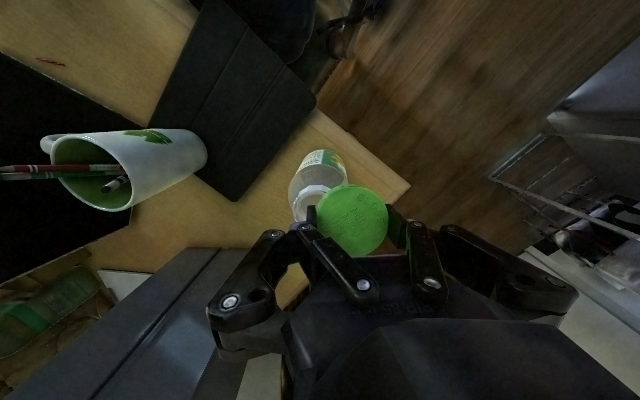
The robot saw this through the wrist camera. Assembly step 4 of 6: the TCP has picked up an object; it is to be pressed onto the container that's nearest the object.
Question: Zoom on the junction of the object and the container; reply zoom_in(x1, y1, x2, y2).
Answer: zoom_in(220, 100, 440, 320)
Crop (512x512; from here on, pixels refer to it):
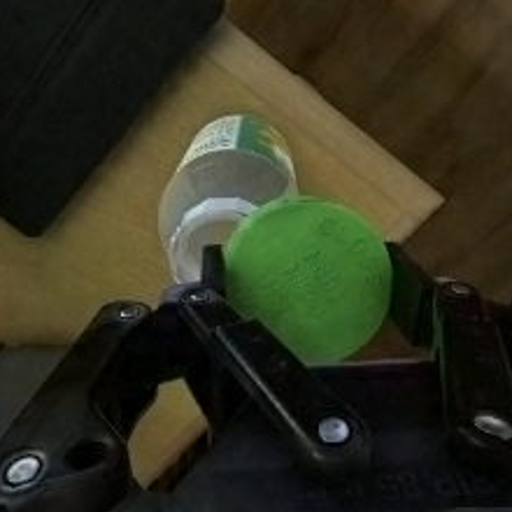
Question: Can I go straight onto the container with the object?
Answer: No. Swing the object's back end 5.9 degrees left and 14.6 degrees to the far side, pivoting on its leading end. Shift the object 31 mm left and 13 mm to the far side. Then push it straight on.
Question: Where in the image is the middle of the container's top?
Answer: (224, 261)
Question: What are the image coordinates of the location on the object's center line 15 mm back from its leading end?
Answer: (306, 285)
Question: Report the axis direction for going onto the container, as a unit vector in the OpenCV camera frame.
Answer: [0.06, -0.42, 0.90]
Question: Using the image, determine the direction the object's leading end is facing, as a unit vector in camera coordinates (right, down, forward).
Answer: [-0.04, -0.18, 0.98]
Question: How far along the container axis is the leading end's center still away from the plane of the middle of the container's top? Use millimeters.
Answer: 33 mm
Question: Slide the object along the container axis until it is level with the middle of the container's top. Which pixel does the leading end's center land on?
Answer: (292, 236)
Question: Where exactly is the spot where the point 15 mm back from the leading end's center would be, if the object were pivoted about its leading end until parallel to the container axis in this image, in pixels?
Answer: (301, 294)
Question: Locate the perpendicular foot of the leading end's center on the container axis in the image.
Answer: (218, 301)
